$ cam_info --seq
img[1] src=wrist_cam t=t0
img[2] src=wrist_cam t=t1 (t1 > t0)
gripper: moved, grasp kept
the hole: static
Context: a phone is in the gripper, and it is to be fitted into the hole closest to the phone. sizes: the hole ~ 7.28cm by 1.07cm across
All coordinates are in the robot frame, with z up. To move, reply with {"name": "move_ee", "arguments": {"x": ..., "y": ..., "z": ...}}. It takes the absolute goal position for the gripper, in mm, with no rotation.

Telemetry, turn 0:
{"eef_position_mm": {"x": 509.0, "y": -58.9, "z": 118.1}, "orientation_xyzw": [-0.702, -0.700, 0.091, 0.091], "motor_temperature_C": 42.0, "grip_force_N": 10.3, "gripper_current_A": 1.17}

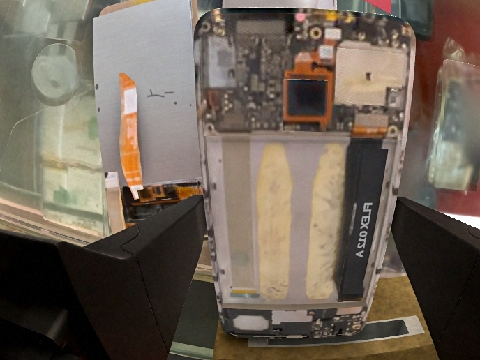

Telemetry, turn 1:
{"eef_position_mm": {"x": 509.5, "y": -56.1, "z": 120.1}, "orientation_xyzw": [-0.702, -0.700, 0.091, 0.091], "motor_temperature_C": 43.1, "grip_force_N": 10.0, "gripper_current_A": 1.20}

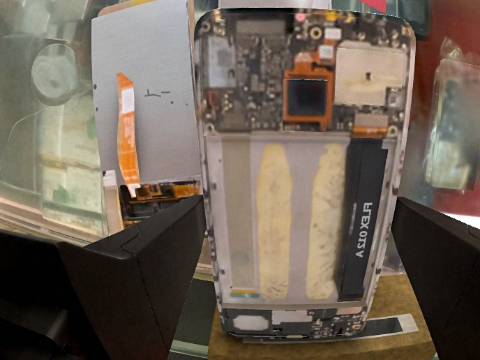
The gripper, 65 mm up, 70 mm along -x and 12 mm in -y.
{"name": "move_ee", "arguments": {"x": 439.5, "y": -68.1, "z": 185.1}}

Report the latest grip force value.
10.0 N
